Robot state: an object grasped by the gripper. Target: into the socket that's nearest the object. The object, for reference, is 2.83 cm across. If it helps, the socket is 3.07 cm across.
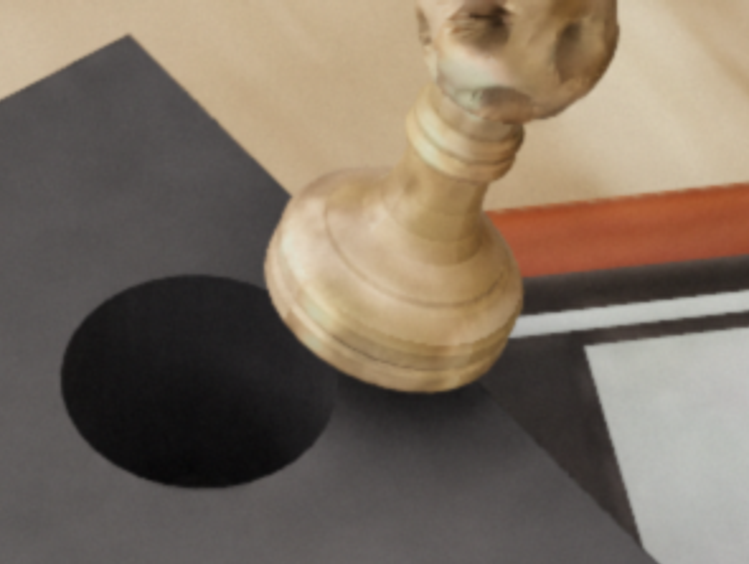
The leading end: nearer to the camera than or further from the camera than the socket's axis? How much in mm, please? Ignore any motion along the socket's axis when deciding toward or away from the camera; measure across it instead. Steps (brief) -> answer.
Leading end at (383,301), socket at (199,379)
Gap along the axis ≈ 8.9 mm
Pushed straight in, it lands at (378,353)
Its miss has a component of 39.6 px further from the camera
Scale that way ≈ 6.89 px/mm
Offset = 39.6 / 6.89 = 5.7 mm
Answer: Further, 5.7 mm
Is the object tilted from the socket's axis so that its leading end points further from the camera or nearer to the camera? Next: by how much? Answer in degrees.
Nearer, 6°
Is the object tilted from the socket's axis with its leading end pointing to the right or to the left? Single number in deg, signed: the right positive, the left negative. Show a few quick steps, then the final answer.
Leading end at (383,301)
30 mm back along its center line: (476,109)
If it were straight, that would be at (401,117)
The difference has a component of 74.8 px to the right
At about 9.44 px/mm, that's 74.8 / 9.44 = 7.9 mm
Its back end leans asin(7.9 / 30) = 15° that way, so its leading end points to the left
Answer: -15
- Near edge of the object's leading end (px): (382,392)
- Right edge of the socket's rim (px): (337,390)
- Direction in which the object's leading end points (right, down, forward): [-0.33, 0.63, 0.70]
